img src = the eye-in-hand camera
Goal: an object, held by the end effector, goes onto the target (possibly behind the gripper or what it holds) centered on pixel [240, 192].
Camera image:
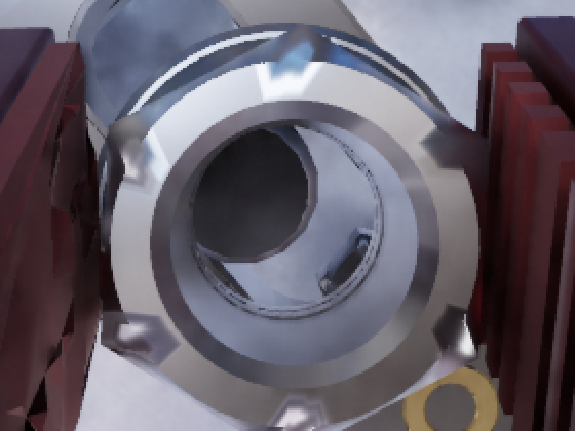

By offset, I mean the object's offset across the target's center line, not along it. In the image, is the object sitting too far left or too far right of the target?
Right
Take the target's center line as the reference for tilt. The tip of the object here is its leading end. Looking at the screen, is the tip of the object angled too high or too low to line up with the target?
Too low
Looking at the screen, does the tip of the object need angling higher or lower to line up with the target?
Higher
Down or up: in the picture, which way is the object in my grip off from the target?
down
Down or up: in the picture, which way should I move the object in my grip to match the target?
up
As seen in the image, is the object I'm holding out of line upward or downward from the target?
downward
